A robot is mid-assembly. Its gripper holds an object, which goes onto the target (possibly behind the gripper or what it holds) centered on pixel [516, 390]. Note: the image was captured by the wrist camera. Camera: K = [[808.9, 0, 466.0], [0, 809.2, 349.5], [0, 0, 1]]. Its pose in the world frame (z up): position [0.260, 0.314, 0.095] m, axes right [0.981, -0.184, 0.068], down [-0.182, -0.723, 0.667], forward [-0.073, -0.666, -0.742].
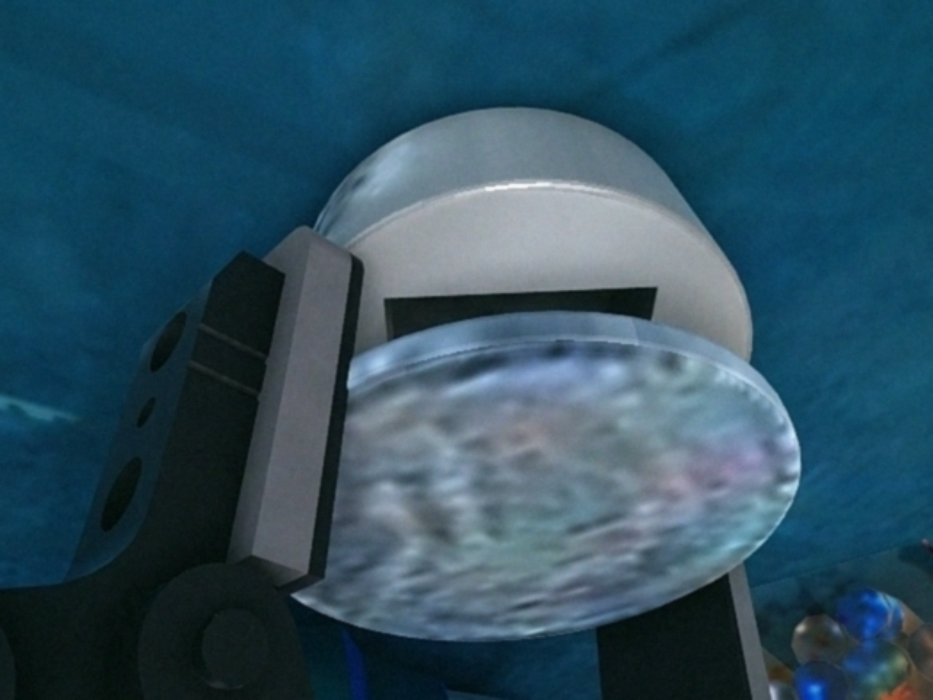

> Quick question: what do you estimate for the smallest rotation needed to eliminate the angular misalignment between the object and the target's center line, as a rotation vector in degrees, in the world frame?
[-6, 1, 0]
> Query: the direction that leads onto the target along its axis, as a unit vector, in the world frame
[0.00, 0.00, -1.00]
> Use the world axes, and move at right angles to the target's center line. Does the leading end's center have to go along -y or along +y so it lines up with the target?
+y
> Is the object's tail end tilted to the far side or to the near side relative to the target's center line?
Far side
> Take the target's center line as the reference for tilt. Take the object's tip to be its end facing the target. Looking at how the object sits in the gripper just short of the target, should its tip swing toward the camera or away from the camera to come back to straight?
Its tip should swing 5.8° away from the camera.
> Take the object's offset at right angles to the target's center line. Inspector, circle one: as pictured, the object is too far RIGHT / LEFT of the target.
Left
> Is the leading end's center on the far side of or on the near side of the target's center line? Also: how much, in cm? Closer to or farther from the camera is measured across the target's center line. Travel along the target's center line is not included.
Far side, 0.55 cm
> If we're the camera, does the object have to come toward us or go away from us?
toward us
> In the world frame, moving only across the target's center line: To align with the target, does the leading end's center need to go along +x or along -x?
+x
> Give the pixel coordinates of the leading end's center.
(517, 495)
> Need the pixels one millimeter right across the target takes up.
7.8
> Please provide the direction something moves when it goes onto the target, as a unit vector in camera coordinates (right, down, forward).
[-0.07, -0.67, 0.74]
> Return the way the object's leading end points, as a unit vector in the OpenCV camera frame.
[-0.07, -0.74, 0.67]
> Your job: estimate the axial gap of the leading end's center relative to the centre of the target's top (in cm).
1.22 cm
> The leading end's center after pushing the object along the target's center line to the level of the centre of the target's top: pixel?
(506, 421)
